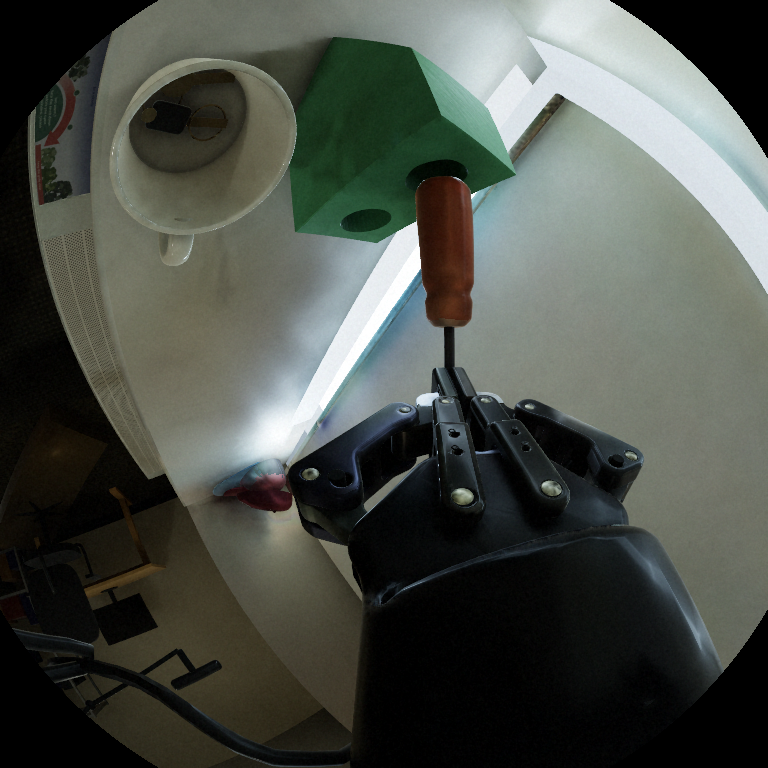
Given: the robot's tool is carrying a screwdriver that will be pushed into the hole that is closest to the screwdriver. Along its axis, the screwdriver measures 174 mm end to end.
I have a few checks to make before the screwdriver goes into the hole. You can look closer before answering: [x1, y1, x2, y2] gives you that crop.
[320, 110, 580, 370]
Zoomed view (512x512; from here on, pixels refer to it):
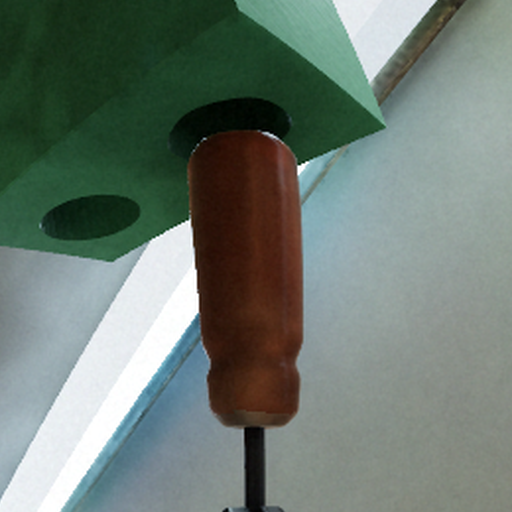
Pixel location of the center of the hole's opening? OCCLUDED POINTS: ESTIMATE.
(229, 133)
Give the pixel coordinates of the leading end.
(241, 152)
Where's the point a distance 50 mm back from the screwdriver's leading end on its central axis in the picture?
(250, 301)
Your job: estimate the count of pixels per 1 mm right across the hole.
3.3
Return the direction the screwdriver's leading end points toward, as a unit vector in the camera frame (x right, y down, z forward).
[-0.01, -0.99, -0.11]
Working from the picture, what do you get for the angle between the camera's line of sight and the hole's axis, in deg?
58°
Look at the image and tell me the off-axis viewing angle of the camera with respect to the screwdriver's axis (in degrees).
60°
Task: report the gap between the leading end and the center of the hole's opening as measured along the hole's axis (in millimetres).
4 mm
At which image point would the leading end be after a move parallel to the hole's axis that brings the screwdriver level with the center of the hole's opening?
(238, 141)
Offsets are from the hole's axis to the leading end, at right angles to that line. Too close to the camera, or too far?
Too far.
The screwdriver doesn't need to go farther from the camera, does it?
No, it doesn't.
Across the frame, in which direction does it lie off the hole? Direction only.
right
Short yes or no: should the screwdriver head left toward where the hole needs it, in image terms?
Yes
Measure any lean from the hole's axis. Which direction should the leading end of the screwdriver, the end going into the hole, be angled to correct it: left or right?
left
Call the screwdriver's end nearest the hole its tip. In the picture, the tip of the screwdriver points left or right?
right
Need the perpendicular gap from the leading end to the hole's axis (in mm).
6 mm
